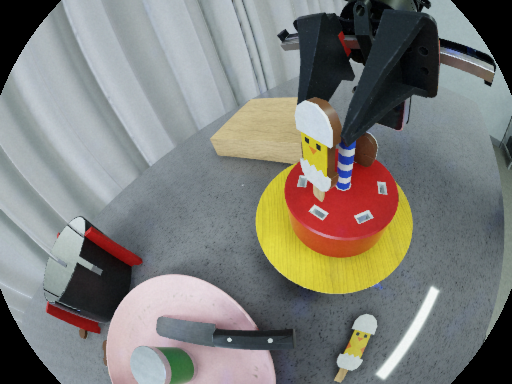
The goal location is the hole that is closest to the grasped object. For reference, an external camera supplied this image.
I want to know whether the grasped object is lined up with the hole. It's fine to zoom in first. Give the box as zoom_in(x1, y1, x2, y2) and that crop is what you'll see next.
zoom_in(300, 150, 400, 250)
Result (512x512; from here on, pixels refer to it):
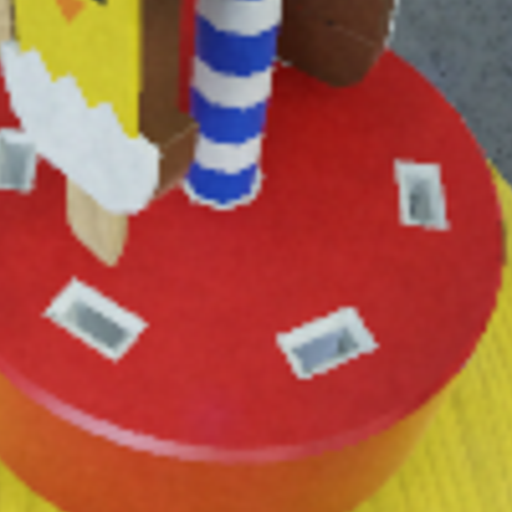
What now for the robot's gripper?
Twist the grasped object 12.3 deg anticlockwise, as seen from its back end. Then push it straight in.
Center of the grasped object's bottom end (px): [95, 248]
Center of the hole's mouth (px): [95, 318]
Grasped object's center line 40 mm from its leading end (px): [94, 9]
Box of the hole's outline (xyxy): [53, 286, 137, 352]
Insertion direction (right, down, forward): [0.25, 0.64, 0.72]
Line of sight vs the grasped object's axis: 39.6 deg
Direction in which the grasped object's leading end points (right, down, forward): [0.24, 0.66, 0.71]
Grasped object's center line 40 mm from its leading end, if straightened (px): [91, 16]
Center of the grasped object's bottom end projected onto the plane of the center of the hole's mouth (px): [94, 320]
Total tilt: 1.7 deg
